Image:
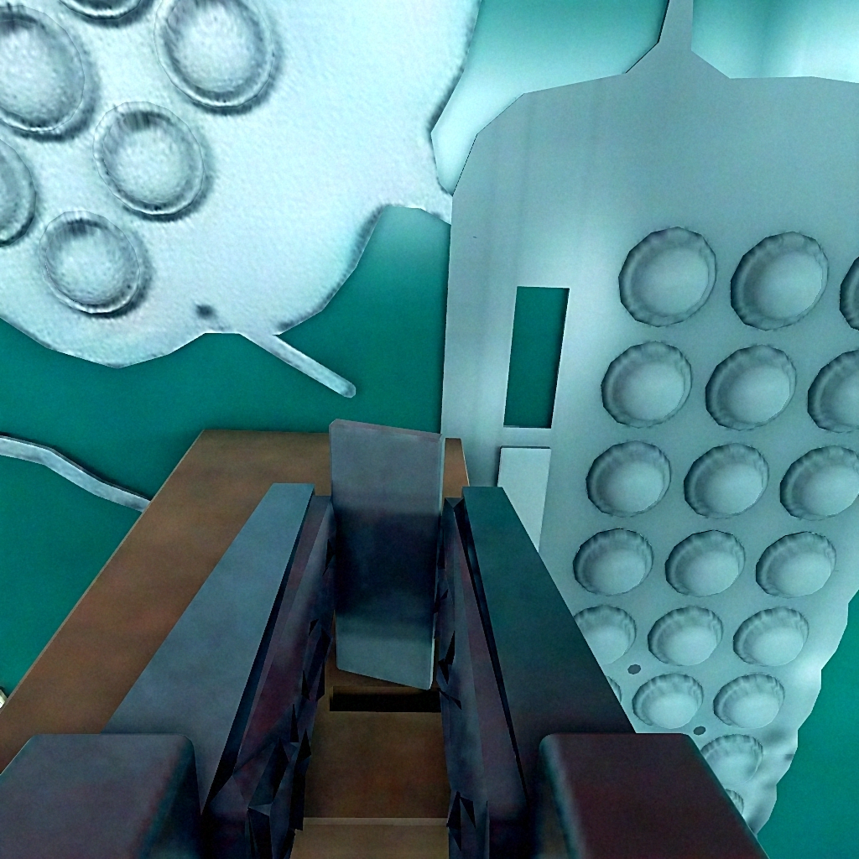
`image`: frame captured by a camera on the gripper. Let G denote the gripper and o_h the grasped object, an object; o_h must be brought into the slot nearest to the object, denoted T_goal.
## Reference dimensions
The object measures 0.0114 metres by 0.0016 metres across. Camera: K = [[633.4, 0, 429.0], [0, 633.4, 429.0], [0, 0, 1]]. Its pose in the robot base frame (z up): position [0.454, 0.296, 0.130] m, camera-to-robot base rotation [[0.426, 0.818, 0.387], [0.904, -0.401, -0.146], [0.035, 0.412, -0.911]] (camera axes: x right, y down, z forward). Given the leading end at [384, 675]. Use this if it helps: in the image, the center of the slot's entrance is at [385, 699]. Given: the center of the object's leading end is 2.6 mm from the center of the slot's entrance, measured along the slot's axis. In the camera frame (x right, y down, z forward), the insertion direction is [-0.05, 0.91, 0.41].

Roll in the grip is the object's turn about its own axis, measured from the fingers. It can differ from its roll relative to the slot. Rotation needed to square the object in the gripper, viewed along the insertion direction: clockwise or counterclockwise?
Counterclockwise
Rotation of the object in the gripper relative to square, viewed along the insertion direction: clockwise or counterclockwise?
Clockwise
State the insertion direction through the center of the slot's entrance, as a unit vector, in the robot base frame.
[0.88, -0.47, 0.00]
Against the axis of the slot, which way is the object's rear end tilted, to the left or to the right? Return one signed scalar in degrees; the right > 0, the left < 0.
-1
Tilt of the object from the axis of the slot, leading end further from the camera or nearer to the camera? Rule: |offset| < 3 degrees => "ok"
ok
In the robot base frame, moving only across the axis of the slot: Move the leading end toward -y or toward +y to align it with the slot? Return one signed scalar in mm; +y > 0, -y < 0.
0
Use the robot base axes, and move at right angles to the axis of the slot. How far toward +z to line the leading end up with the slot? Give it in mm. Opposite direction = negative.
1
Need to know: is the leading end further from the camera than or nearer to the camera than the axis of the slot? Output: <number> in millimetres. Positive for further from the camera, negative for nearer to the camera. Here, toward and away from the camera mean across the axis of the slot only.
1
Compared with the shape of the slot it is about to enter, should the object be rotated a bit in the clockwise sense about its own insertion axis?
No
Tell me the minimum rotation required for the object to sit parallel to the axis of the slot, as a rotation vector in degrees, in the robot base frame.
[0, 0, -1]
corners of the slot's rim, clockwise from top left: [330, 685], [442, 687], [443, 712], [326, 711]
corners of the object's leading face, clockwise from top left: [341, 660], [432, 681], [429, 692], [336, 670]
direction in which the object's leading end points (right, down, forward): [-0.04, 0.91, 0.42]
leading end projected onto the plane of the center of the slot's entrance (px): [383, 692]
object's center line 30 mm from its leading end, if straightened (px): [390, 445]
